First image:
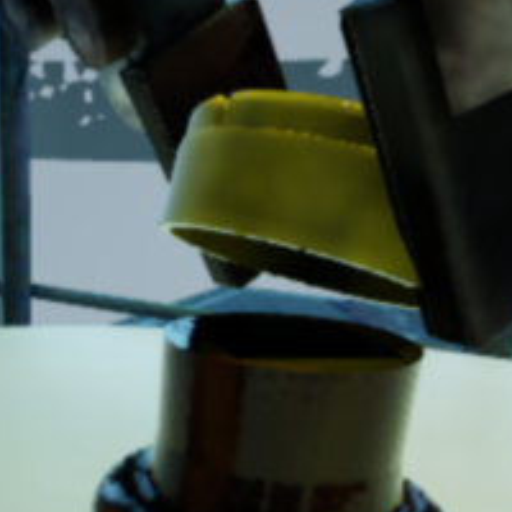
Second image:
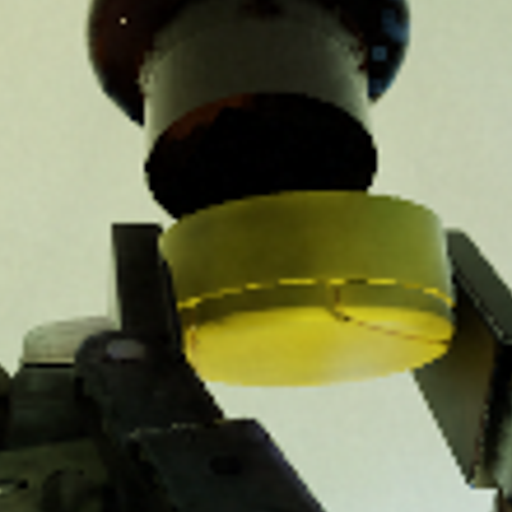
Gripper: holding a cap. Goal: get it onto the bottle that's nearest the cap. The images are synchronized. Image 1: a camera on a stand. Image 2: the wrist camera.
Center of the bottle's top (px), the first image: (288, 337)
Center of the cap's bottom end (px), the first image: (299, 269)
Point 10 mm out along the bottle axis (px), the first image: (299, 258)
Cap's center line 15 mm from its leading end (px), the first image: (339, 155)
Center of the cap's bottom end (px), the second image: (300, 240)
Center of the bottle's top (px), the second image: (261, 171)
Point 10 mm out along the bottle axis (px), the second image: (267, 230)
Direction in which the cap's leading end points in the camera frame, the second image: [0.00, -0.96, 0.27]
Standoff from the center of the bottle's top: 8 mm
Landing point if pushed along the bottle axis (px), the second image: (295, 196)
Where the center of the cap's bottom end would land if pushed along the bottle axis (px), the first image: (291, 325)
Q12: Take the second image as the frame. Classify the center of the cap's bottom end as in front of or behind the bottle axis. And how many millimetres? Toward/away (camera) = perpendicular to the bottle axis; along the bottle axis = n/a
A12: Behind, 6 mm
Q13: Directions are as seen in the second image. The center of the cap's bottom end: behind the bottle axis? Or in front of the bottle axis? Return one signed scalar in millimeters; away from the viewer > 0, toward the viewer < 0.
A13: 6
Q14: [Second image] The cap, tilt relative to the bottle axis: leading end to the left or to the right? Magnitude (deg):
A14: Right, 1 degree
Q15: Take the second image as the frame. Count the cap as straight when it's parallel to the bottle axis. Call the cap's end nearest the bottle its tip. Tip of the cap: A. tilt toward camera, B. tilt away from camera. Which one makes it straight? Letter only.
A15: B
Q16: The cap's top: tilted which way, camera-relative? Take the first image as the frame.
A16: Away from the camera.
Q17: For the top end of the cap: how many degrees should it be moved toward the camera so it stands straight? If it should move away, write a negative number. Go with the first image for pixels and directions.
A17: +14°
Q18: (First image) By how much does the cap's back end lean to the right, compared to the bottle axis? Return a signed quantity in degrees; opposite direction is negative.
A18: 12
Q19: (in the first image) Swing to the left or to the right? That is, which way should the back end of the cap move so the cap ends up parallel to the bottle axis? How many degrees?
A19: Left, 12 degrees
